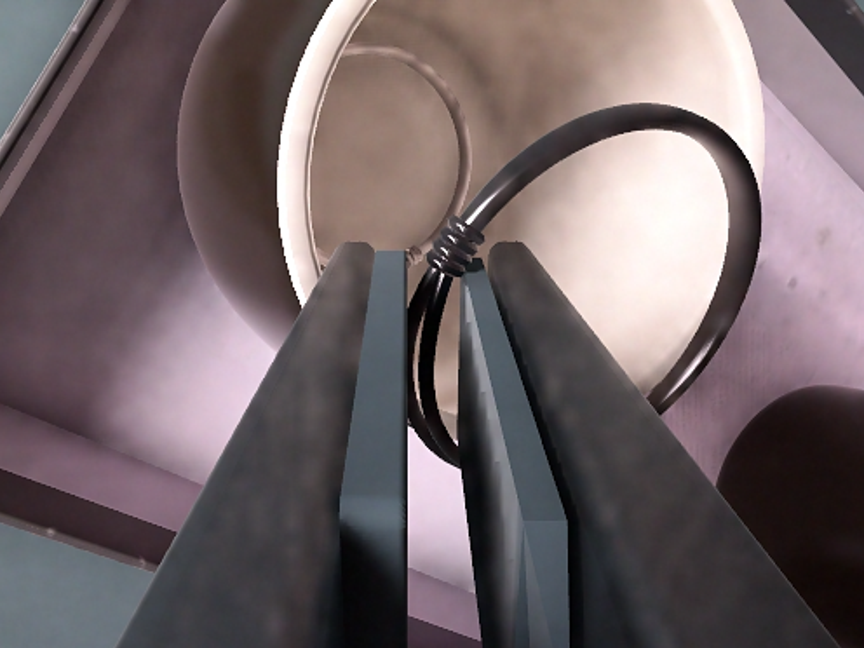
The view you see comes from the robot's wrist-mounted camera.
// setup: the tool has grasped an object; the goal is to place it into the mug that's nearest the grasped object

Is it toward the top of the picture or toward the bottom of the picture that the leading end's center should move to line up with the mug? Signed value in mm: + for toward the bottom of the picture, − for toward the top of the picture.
-12.7
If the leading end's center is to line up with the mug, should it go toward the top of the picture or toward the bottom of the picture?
up
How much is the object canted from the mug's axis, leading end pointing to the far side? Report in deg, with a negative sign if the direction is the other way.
-11
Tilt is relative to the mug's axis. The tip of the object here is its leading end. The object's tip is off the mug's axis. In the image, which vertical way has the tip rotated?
Up
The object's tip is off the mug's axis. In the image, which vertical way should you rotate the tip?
Down
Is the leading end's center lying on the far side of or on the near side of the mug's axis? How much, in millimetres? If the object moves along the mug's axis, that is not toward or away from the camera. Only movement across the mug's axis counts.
near side, 2.8 mm
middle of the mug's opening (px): [555, 192]
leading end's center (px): [576, 310]
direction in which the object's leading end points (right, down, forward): [-0.46, -0.50, 0.73]
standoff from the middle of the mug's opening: 15.7 mm
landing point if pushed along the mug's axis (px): [508, 281]
